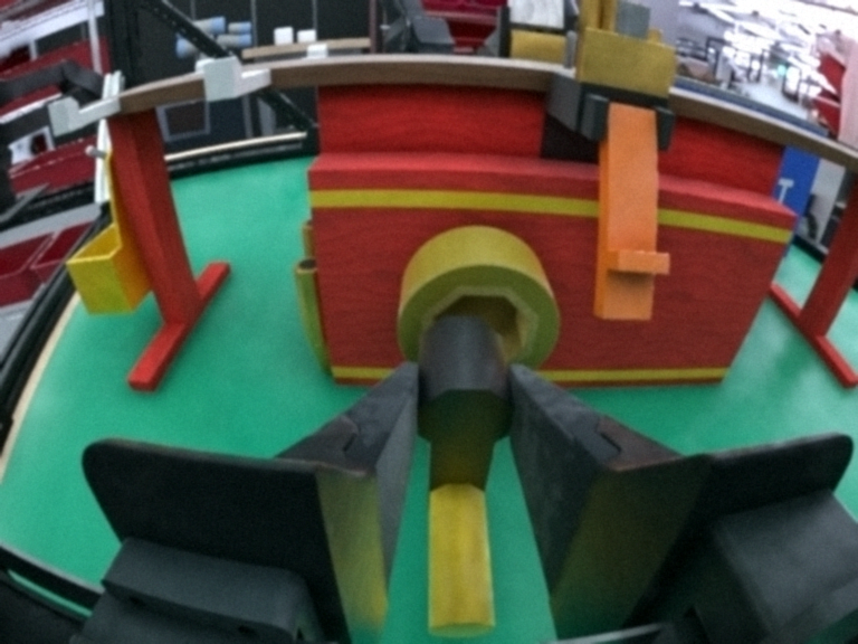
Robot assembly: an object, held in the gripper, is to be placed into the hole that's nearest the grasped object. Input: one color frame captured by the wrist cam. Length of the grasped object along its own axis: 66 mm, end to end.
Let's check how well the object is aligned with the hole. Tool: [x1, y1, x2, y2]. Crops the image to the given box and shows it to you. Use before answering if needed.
[220, 124, 740, 644]
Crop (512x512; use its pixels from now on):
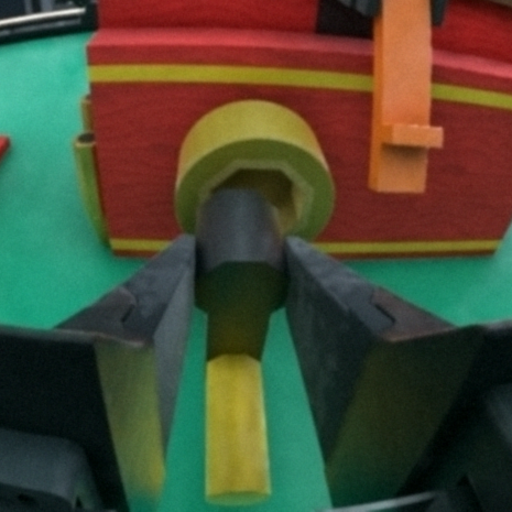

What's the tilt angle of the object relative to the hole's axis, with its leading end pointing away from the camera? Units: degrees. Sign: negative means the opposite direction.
+1

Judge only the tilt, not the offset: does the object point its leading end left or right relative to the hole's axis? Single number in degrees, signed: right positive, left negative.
-1

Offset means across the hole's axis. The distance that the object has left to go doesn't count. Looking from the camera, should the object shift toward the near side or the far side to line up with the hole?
Far side

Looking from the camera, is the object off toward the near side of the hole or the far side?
Near side
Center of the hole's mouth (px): (255, 208)
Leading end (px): (235, 221)
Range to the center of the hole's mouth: 12.5 cm
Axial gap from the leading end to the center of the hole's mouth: 0.007 m
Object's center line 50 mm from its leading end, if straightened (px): (245, 385)
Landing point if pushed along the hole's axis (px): (234, 205)
